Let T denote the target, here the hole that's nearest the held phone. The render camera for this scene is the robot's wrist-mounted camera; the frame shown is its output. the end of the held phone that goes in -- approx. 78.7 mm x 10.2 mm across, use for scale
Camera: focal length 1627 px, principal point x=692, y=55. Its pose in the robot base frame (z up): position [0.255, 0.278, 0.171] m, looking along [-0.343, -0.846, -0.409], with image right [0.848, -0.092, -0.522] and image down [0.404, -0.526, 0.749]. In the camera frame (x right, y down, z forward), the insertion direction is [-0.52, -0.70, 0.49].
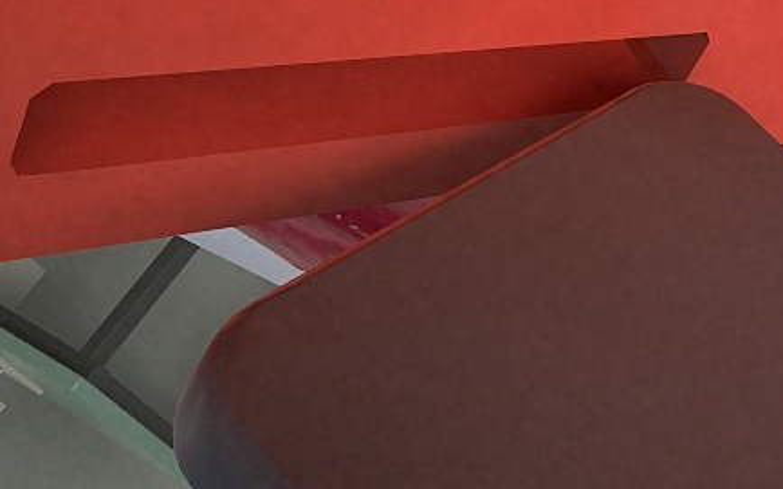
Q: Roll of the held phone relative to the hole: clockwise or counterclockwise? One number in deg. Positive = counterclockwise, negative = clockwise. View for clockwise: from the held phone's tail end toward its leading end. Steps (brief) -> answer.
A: Across its leading end, its midline runs from x=186, y=349 to x=647, y=92
Matched to the hole, that would run from x=189, y=344 to x=644, y=96
So it's rolled about 1° counterclockwise
Answer: +1
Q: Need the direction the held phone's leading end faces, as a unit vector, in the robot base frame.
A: [-0.94, 0.23, -0.24]
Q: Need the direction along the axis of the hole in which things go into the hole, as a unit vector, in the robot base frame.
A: [-0.89, 0.00, -0.45]
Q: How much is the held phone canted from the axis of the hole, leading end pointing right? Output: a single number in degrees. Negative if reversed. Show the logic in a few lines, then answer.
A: Leading end at x=454, y=199
30 mm back along its center line: x=665, y=421
If it were straight, that would be at x=605, y=446
The difference has a component of 64.7 px right
At about 10.96 px/mm, that's 64.7 / 10.96 = 5.9 mm
Its tail end leans asin(5.9 / 30) = 11° that way, so its leading end points left
Answer: -11
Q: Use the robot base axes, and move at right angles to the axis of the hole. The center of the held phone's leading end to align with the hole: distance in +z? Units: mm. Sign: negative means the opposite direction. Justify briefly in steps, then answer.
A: Move right ≈ 1.9 mm, along [0.45, 0.06, -0.89]
Move away from the camera ≈ 0.2 mm, along [0.03, -1.00, -0.05]
z: 1.9 × -0.89 + 0.2 × -0.05 = -1.7 mm
Answer: -1.7
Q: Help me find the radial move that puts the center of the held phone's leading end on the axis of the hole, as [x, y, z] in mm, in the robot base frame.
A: [0.8, -0.1, -1.7]
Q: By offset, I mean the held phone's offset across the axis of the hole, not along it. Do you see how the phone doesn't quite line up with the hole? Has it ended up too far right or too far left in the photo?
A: It's ended up too far left.
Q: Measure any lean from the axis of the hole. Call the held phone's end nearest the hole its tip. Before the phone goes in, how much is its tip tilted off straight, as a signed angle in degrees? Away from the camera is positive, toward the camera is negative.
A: -14°
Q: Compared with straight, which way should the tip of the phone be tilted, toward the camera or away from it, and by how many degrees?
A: Away from the camera, 14°
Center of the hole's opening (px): x=411, y=94
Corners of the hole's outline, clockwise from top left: x=34, y=84, x=717, y=30, x=673, y=101, x=4, y=179
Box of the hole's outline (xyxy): [4, 30, 717, 179]
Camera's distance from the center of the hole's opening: 17.1 cm
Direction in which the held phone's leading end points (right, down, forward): [-0.70, -0.68, 0.22]
